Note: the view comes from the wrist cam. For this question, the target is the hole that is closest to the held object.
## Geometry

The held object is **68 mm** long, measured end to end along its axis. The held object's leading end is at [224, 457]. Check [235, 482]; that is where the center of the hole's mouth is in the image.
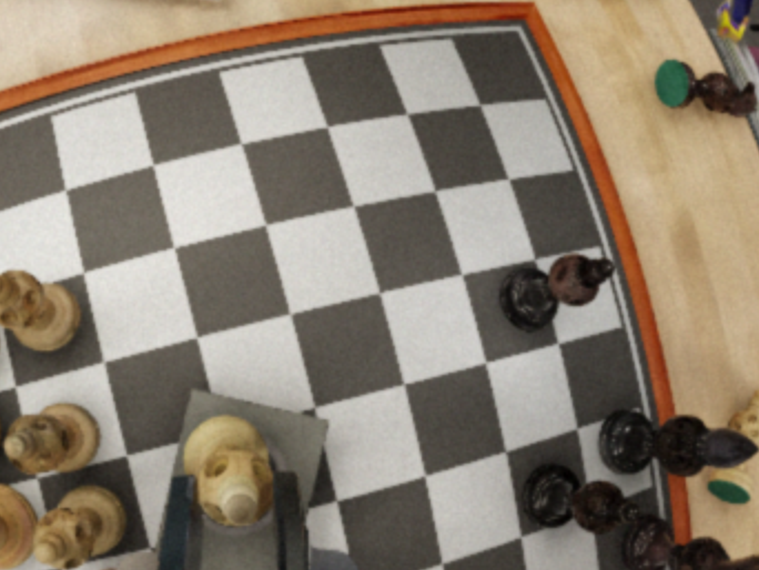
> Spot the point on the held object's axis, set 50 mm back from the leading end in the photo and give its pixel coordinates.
[238, 493]

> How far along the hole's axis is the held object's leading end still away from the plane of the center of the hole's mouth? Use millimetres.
Unclear from nearly end-on: roughly 0 to 17 mm. A side view would settle it.

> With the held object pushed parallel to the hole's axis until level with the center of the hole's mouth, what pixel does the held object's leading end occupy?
[224, 455]

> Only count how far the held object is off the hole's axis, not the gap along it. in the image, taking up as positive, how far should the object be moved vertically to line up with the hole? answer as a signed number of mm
-9.6 mm

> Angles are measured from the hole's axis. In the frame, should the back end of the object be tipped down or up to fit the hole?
up

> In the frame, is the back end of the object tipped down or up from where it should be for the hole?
down

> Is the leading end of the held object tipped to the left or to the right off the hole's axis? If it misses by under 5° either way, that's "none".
none

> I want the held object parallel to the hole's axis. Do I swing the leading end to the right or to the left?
right
